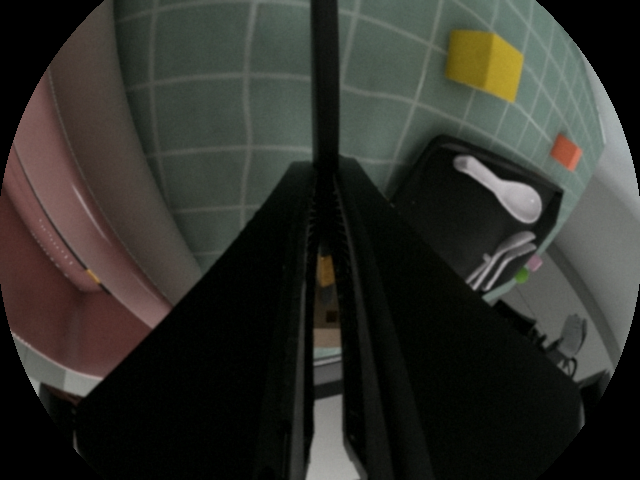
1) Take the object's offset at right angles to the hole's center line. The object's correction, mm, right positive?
3.8 mm

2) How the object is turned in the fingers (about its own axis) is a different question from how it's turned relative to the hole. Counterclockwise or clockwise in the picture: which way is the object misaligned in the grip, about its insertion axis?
counterclockwise

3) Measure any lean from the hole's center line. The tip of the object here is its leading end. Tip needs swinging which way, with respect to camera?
Toward the camera.

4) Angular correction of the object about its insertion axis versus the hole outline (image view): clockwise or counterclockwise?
clockwise

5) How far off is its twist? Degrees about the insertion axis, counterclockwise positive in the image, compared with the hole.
+22
